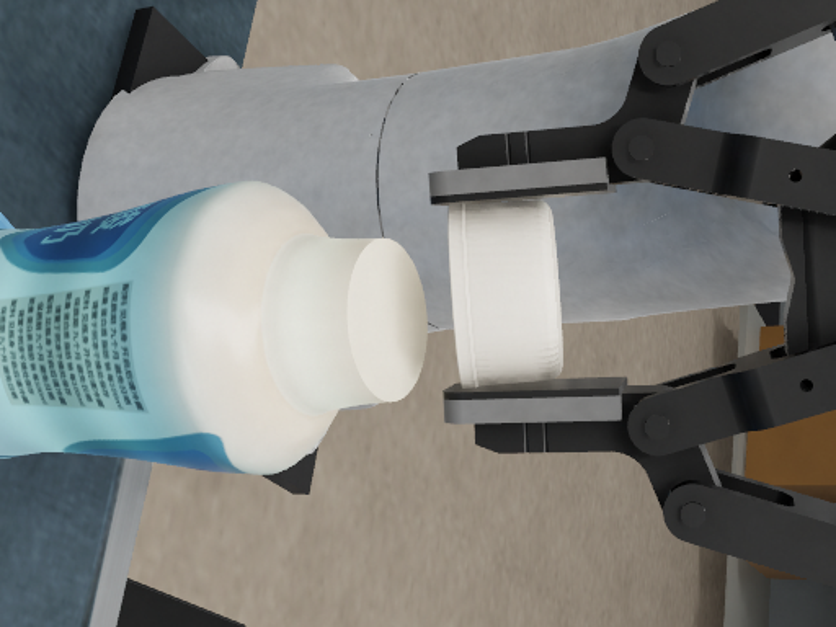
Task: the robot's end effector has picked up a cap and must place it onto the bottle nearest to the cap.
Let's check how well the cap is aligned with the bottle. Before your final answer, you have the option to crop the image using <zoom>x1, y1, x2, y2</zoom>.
<zoom>270, 70, 680, 480</zoom>
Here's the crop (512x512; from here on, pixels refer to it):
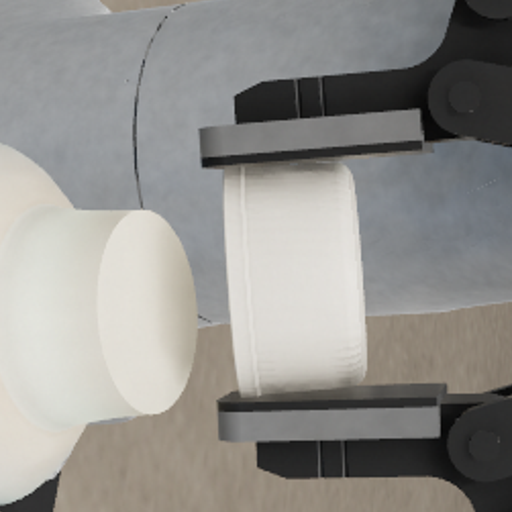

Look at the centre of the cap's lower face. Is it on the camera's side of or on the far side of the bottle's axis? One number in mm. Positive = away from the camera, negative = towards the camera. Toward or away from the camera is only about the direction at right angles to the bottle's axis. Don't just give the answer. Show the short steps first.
Leading end at (232, 282), bottle at (149, 311)
Gap along the axis ≈ 9.5 mm
Pushed straight on, it lands at (184, 285)
Its miss has a component of 36.0 px away from the camera
Scale that way ≈ 2.78 px/mm
Offset = 36.0 / 2.78 = 12.9 mm
Final answer: 12.9

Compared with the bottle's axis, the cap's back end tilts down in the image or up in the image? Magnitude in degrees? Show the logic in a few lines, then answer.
Leading end at (232, 282)
20 mm back along its center line: (349, 274)
If it were straight, that would be at (340, 275)
The difference has a component of 1.0 px up in the image
At about 5.9 px/mm, that's 1.0 / 5.9 = 0.2 mm
Its back end leans asin(0.2 / 20) = 1° that way, so its leading end points down in the image
Final answer: up, 1 degree

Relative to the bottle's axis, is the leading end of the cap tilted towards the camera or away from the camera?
towards

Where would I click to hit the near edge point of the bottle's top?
(96, 315)

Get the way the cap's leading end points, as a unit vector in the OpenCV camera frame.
[-0.99, 0.07, 0.07]

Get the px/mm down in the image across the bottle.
5.9

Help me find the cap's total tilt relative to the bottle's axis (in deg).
24 degrees
